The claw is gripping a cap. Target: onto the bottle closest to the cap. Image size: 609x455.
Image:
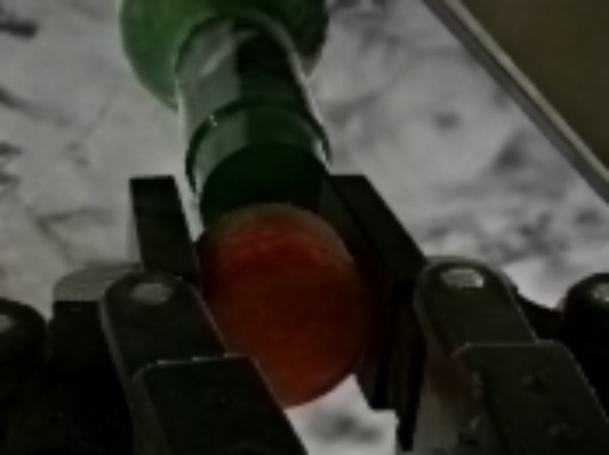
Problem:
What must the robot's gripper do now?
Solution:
Tilt the cap's rear end 6 degrees left and 6 degrees farther from the camera, pivoting on its leading end. Move the cap 3.3 mm right and 0.7 mm closer to the camera. Then push it straight on.
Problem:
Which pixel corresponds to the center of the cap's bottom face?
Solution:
(264, 283)
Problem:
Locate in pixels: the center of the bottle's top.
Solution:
(268, 203)
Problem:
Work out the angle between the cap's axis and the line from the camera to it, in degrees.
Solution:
30
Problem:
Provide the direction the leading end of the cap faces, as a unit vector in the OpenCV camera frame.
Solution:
[-0.05, -0.39, 0.92]
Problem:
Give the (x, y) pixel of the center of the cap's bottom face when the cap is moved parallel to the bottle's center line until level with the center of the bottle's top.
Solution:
(249, 211)
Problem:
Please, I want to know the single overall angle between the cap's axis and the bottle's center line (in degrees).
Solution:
9
